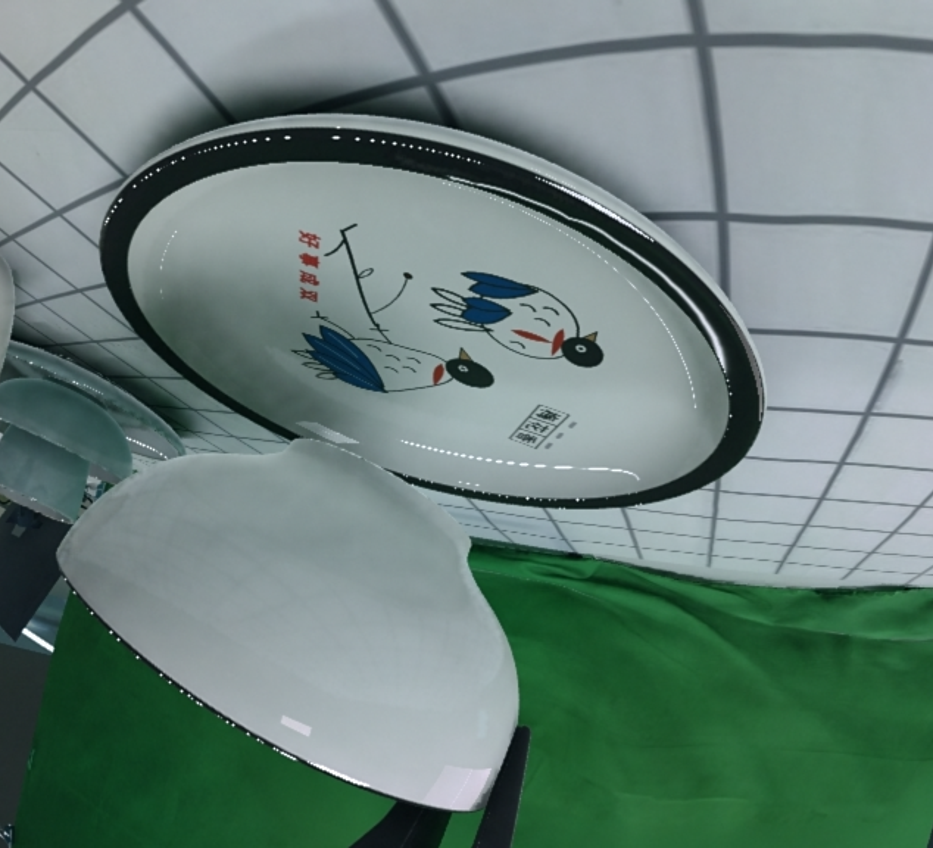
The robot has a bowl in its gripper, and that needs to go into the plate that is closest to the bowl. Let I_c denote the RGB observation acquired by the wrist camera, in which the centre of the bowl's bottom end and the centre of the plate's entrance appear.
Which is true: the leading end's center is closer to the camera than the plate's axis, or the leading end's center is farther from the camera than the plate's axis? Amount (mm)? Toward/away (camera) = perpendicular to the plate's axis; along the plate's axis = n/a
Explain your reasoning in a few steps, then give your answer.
Leading end at (380, 496), plate at (408, 399)
Gap along the axis ≈ 32.0 mm
Pushed straight in, it lands at (415, 382)
Its miss has a component of 18.6 px closer to the camera
Scale that way ≈ 1.43 px/mm
Offset = 18.6 / 1.43 = 13.0 mm
Answer: 13.0 mm closer
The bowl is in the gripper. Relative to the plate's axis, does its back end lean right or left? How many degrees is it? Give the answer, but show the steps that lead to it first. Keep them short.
Leading end at (380, 496)
50 mm back along its center line: (274, 673)
If it were straight, that would be at (319, 692)
The difference has a component of 48.8 px left
At about 4.29 px/mm, that's 48.8 / 4.29 = 11.4 mm
Its back end leans asin(11.4 / 50) = 13° that way, so its leading end points right
Answer: 13° left
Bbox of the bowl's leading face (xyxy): [292, 435, 472, 549]
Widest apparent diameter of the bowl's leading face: 207 px
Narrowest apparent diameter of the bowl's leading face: 48 px
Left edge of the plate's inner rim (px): (131, 315)
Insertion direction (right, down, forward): [0.28, -0.90, 0.34]
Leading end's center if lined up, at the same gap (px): (375, 505)
